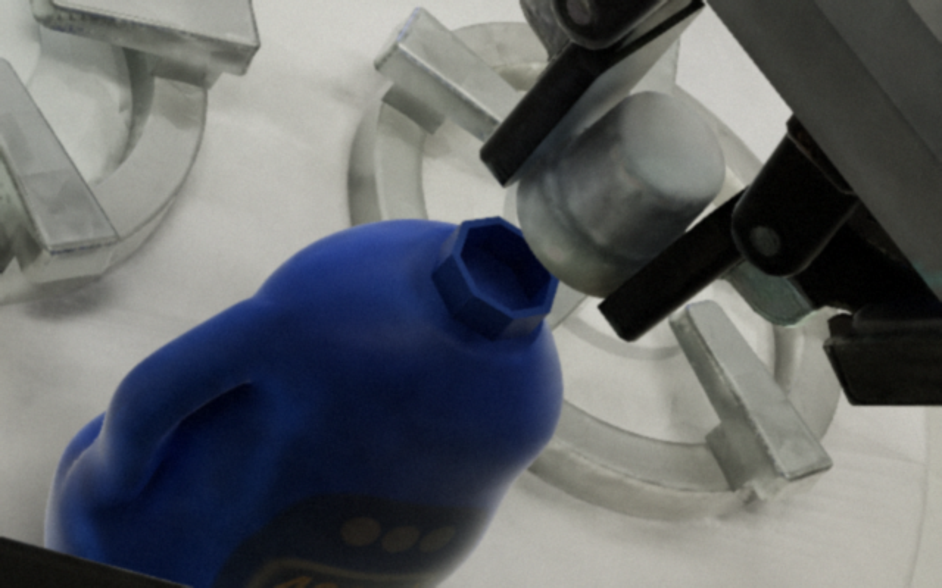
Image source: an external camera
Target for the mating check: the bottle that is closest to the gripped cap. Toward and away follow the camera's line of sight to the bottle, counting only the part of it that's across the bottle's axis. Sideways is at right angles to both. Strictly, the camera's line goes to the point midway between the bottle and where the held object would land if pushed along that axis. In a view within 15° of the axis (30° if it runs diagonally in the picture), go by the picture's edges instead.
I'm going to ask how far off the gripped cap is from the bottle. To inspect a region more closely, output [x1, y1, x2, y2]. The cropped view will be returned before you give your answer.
[420, 20, 840, 440]
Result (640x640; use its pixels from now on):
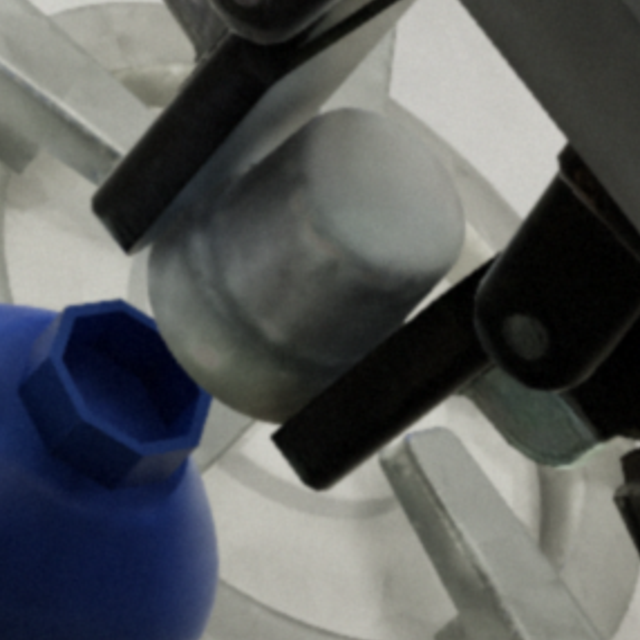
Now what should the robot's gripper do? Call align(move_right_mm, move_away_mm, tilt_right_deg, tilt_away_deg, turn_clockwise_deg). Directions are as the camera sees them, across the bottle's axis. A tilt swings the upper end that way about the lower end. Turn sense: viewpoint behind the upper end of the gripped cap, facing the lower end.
align(-4.5, 5.8, -2, 6, 0)
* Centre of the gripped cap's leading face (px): [253, 315]
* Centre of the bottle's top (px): [132, 375]
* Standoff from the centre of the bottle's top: 21.4 mm
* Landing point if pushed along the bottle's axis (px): [138, 433]
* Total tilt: 6°
